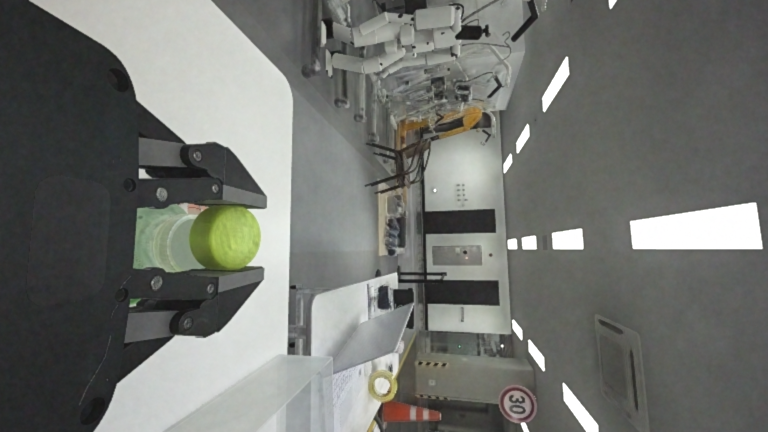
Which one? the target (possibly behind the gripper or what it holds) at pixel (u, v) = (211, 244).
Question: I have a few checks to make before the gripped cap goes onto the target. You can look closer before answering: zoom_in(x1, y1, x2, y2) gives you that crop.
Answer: zoom_in(140, 170, 280, 310)
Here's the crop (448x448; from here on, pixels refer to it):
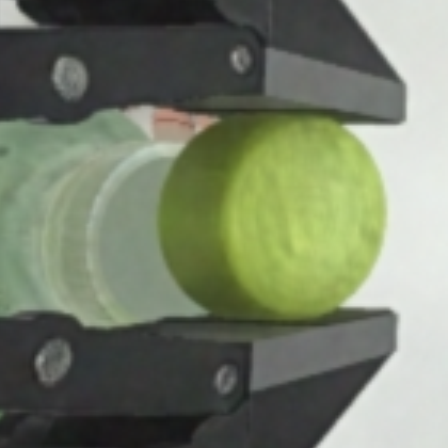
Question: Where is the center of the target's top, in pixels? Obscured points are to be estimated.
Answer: (229, 239)
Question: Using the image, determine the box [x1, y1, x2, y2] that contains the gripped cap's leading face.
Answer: [155, 112, 339, 321]
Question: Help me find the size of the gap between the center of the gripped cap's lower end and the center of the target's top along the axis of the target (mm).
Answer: 6.5 mm
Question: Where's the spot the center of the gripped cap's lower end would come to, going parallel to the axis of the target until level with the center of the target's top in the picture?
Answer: (219, 216)
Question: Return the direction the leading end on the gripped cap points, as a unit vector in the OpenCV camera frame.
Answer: [-0.92, 0.03, 0.38]
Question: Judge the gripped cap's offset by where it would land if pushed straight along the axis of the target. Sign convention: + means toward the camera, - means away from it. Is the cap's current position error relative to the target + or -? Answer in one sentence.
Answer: The error is +.
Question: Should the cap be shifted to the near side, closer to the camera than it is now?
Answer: No
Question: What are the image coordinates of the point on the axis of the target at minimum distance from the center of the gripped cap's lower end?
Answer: (266, 238)
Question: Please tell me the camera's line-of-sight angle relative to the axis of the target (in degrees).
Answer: 48 deg
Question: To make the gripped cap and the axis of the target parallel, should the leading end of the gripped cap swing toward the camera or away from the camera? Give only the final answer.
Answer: toward
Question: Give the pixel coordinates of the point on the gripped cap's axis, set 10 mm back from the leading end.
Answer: (306, 215)
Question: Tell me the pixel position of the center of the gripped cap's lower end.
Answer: (256, 216)
